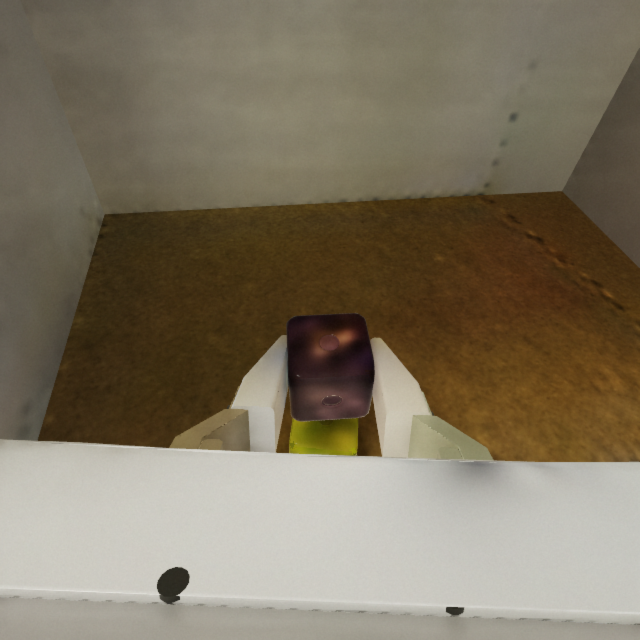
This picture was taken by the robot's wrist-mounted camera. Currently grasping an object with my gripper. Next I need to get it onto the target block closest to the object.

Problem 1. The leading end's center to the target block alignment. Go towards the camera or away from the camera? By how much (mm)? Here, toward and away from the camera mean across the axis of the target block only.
0 mm

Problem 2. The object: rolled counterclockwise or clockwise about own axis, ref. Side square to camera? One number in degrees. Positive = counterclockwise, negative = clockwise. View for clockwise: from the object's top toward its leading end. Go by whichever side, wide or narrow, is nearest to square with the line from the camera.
+8

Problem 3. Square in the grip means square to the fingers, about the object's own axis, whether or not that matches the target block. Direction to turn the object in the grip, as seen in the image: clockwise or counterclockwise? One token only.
clockwise

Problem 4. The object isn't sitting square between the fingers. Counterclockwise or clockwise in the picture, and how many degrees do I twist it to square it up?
Clockwise, 7°

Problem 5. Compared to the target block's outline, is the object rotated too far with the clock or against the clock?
against

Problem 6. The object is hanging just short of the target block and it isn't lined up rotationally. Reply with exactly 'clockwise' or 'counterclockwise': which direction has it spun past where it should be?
counterclockwise

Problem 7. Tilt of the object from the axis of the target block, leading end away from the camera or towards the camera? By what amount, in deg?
0°

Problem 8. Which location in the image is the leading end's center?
(327, 389)

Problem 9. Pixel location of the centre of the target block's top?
(325, 417)

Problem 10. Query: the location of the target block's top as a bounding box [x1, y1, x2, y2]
[289, 388, 357, 451]

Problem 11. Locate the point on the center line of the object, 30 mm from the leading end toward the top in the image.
(328, 350)

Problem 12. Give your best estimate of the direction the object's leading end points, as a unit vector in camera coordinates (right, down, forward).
[-0.01, 0.67, 0.74]

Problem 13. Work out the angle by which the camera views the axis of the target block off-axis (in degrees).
29°

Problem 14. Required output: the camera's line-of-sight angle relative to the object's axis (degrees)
33°

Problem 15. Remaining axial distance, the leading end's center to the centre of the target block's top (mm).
28 mm

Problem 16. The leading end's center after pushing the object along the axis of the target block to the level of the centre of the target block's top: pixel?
(324, 417)

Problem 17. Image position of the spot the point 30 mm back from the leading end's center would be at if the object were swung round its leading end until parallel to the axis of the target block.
(330, 351)
